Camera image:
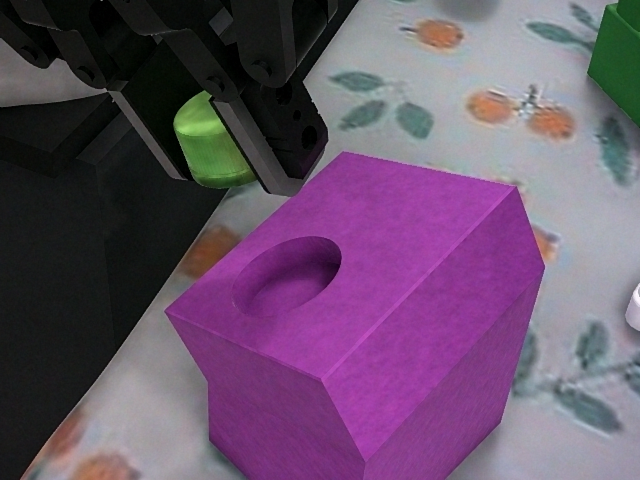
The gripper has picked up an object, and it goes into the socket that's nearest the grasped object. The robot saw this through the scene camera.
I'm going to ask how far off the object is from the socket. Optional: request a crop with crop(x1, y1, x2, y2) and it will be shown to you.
crop(120, 90, 400, 370)
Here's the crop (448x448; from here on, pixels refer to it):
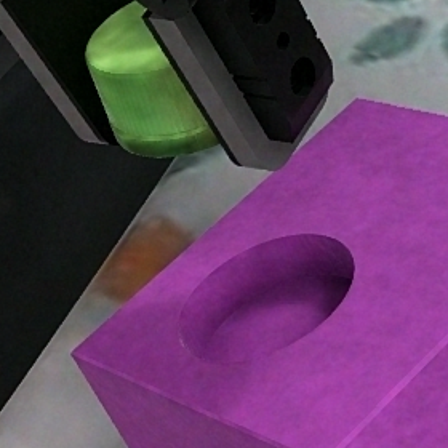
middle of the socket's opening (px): (265, 295)
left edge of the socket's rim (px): (179, 340)
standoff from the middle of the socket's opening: 33 mm
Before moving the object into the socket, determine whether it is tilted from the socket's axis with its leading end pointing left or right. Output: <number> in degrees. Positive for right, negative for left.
-5
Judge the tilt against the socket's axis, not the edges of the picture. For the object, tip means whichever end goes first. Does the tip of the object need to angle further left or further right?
Further right
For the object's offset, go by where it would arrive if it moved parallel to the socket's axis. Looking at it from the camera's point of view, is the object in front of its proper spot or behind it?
behind
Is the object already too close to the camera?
No
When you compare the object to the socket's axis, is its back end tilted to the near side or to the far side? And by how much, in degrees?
2 degrees to the near side
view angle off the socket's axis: 57 degrees
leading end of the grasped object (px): (198, 106)
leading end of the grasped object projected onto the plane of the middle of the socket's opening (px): (272, 251)
